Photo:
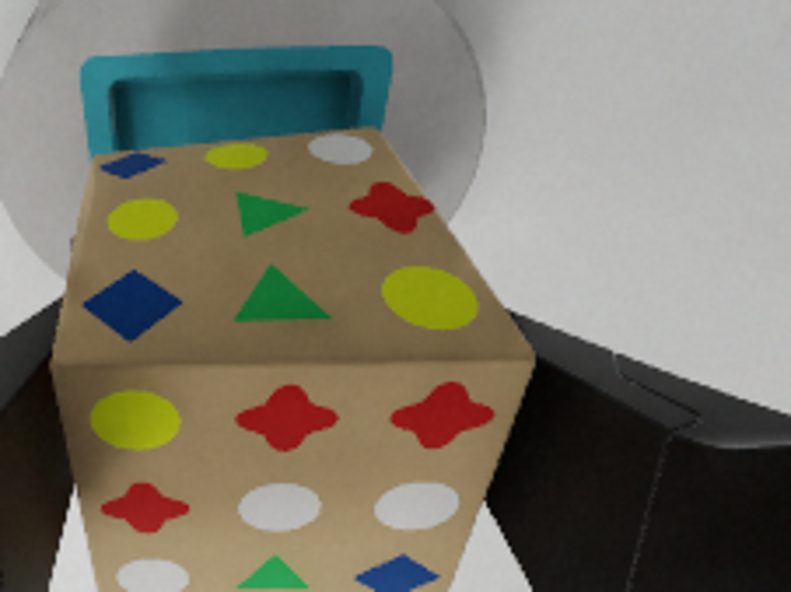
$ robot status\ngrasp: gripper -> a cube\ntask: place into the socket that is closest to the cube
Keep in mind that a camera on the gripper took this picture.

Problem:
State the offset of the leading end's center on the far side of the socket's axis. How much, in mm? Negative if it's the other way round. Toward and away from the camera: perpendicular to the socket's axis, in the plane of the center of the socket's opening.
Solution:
0.8
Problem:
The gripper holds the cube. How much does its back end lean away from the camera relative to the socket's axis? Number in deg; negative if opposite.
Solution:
-7
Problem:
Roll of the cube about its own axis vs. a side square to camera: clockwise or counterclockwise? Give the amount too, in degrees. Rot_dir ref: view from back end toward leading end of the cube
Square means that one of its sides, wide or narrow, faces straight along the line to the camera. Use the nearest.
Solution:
4 degrees clockwise
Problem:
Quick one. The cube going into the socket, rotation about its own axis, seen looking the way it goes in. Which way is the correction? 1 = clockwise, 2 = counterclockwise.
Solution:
1
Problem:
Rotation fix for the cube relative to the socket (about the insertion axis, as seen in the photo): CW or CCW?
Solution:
CW
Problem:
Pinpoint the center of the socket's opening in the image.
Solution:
(231, 177)
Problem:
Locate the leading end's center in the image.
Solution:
(239, 250)
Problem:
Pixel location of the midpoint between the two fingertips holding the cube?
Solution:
(241, 310)
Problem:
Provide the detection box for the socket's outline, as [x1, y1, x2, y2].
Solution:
[100, 65, 366, 264]
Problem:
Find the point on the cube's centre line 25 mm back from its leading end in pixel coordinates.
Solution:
(253, 335)
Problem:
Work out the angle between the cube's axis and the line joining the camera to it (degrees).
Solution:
38
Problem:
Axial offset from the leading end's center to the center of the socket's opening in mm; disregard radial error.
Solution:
25.1 mm
